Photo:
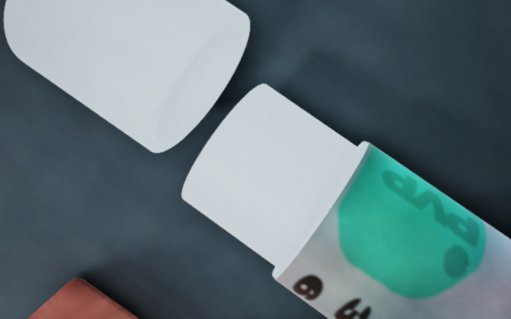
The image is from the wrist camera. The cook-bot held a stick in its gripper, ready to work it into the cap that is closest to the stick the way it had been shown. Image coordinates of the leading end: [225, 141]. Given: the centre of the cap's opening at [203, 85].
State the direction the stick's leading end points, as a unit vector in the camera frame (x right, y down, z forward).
[-0.82, -0.57, 0.08]

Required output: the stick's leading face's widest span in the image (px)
141 px

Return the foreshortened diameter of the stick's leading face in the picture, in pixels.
26 px

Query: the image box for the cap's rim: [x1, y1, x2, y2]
[156, 23, 244, 144]

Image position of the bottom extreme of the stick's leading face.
[184, 198]

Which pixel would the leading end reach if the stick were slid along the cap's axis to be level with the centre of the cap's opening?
[186, 114]

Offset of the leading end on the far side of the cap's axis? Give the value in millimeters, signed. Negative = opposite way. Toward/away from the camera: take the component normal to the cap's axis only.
1.5

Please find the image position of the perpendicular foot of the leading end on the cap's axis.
[243, 112]

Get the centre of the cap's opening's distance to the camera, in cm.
6.6 cm

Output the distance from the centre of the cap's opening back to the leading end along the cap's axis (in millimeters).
6.9 mm
